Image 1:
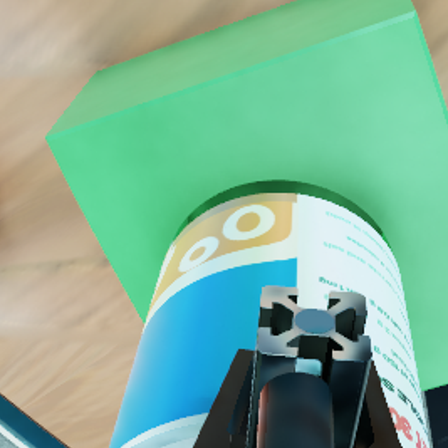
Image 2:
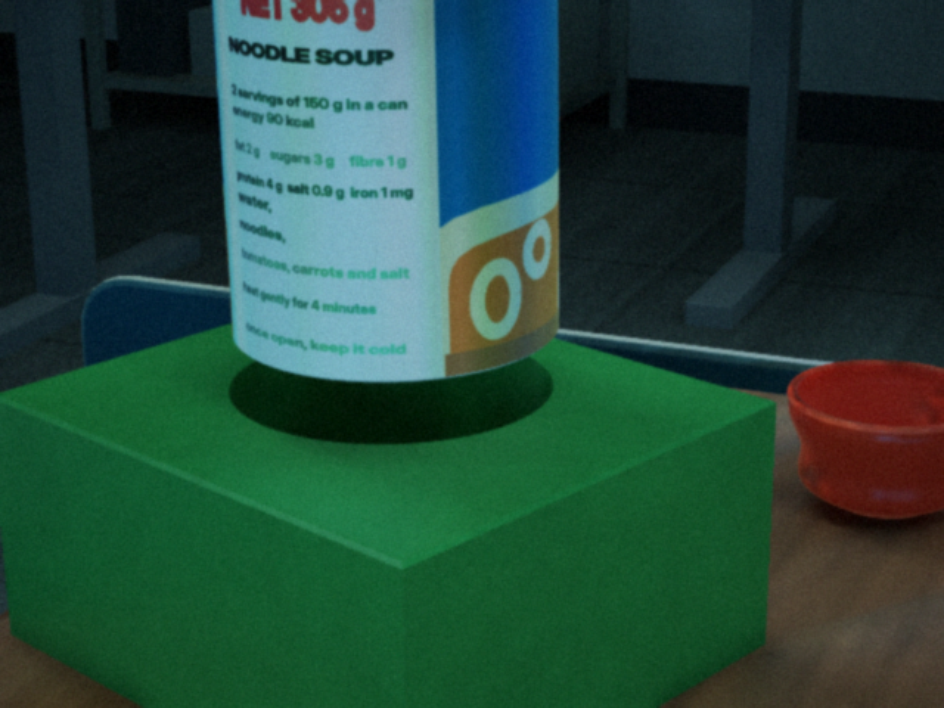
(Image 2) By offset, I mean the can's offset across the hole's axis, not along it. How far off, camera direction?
4 mm too close to the camera.
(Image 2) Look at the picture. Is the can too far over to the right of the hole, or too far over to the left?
right
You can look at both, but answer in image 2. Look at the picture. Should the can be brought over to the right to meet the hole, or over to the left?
left
